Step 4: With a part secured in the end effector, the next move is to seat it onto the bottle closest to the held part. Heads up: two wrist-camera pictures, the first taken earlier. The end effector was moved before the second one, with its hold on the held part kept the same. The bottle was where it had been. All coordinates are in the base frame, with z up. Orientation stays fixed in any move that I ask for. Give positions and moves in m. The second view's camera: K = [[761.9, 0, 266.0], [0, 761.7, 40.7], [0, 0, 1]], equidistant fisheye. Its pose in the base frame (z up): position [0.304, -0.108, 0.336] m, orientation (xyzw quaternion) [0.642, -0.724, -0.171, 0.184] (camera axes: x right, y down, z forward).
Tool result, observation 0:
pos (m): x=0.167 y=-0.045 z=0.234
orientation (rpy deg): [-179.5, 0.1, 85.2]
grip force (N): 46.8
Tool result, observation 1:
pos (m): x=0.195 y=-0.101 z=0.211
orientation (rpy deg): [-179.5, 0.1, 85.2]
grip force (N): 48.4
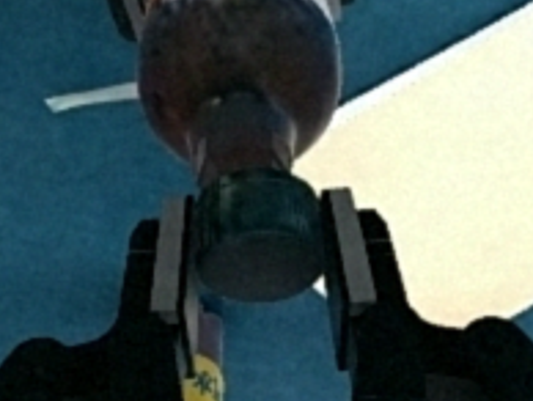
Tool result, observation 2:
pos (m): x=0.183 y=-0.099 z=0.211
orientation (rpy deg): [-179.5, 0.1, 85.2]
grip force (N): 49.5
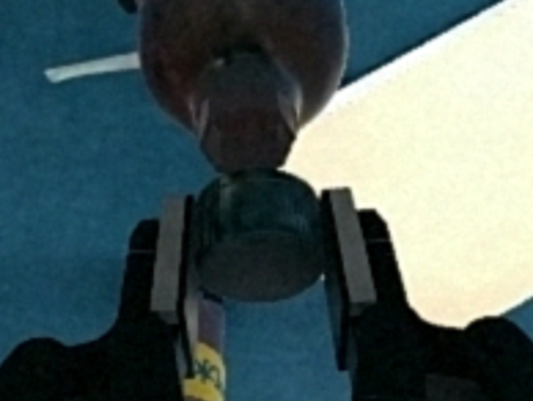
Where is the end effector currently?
x=0.183 y=-0.099 z=0.211
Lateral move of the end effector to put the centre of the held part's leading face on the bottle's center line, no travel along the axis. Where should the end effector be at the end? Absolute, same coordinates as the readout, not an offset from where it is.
x=0.191 y=-0.098 z=0.211
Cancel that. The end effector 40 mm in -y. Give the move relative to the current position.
x=0.000 y=-0.040 z=0.000
